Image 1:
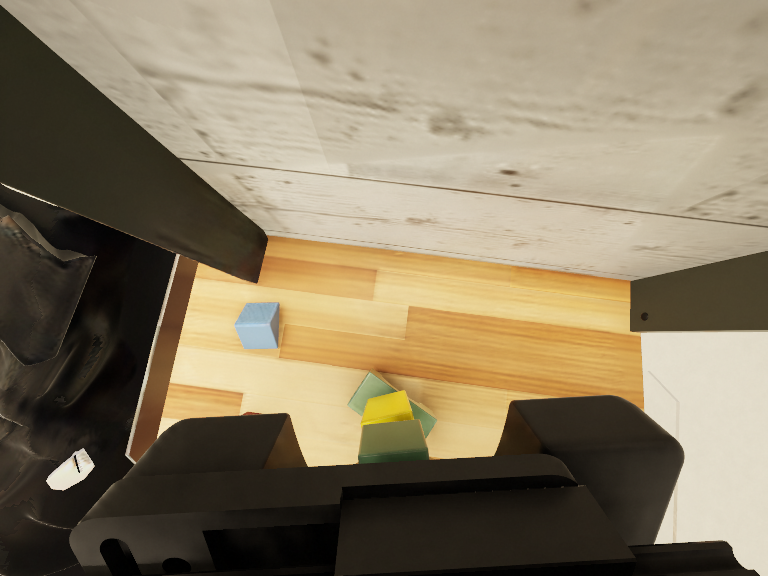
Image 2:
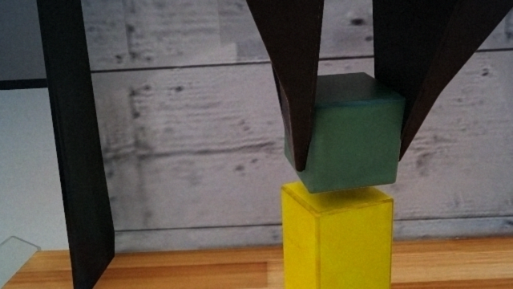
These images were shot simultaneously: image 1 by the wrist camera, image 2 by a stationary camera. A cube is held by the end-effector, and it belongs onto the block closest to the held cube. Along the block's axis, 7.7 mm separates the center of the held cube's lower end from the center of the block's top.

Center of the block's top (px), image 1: (392, 443)
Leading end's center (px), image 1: (393, 449)
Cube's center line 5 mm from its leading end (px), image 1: (394, 455)
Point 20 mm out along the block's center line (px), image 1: (392, 459)
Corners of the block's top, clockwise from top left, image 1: (359, 422), (411, 409), (425, 465), (371, 478)
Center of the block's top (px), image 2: (334, 190)
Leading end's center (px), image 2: (336, 169)
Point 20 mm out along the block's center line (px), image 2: (334, 134)
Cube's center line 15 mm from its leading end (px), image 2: (339, 128)
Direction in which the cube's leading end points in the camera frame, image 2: [0.01, 0.91, 0.41]
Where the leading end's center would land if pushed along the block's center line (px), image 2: (336, 190)
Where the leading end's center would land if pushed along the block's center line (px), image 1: (393, 444)
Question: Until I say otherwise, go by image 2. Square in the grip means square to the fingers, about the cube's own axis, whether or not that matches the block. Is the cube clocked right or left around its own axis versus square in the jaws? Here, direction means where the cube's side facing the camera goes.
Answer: Right
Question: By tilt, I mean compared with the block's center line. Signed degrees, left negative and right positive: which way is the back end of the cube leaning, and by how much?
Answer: +4°
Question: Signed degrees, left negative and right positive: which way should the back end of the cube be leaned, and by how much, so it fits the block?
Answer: -4°
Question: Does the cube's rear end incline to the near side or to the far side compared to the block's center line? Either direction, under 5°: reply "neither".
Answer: Near side
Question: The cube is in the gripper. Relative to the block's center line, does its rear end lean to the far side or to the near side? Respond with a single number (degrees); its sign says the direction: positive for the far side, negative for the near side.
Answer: -8
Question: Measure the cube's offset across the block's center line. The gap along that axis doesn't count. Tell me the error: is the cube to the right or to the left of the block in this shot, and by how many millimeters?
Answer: To the right, 0.8 millimeters
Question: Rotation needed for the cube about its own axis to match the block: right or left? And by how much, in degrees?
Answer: 8° right
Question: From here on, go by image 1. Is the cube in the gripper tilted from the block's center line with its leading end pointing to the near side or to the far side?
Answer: Near side
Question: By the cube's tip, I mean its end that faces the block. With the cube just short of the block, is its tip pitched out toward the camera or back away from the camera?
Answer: Out toward the camera
